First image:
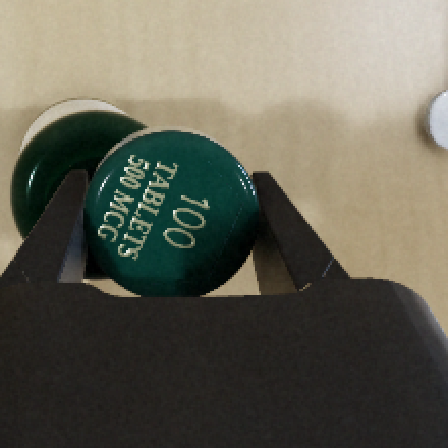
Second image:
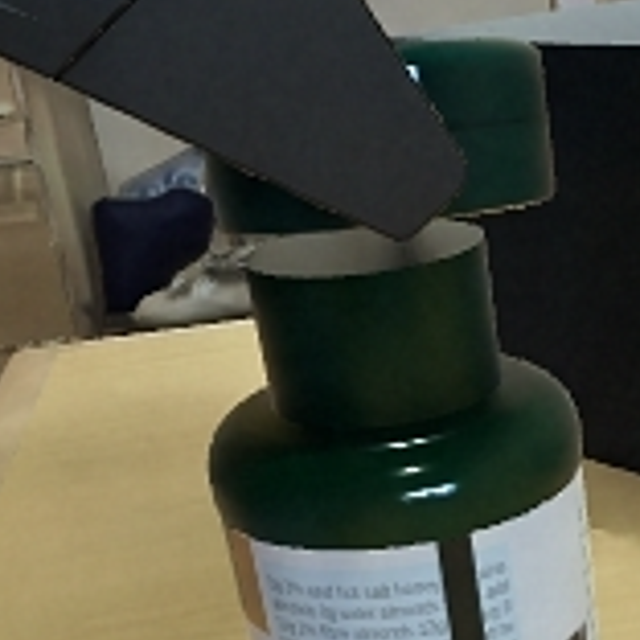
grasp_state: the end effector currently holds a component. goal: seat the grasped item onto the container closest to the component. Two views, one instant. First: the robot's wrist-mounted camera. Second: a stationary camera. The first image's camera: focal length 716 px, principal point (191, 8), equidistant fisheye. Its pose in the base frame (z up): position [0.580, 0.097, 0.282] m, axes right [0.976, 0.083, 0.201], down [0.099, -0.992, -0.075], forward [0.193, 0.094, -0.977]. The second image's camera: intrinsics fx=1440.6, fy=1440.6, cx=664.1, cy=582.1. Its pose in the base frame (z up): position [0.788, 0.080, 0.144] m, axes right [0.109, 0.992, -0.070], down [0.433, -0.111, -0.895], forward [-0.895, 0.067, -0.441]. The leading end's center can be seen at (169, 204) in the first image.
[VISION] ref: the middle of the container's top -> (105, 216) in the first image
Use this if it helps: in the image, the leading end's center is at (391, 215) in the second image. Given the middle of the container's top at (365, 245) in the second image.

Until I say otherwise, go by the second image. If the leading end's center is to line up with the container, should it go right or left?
Left
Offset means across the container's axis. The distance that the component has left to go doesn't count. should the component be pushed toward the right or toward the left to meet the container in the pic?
toward the left
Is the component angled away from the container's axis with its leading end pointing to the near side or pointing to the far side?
Near side
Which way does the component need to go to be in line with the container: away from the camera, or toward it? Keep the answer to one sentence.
It needs to go away from the camera.
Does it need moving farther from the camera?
Yes.
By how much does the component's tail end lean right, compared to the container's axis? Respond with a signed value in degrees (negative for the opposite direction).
0
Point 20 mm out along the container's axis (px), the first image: (112, 234)
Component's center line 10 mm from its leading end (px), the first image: (170, 212)
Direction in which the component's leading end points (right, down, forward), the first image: [-0.07, 0.07, 1.00]
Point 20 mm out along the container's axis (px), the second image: (339, 84)
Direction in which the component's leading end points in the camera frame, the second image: [0.10, 0.94, 0.32]
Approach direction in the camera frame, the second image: [0.07, 0.89, 0.44]
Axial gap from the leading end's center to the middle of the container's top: 6 mm
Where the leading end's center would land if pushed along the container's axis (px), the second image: (399, 269)
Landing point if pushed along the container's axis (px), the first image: (164, 199)
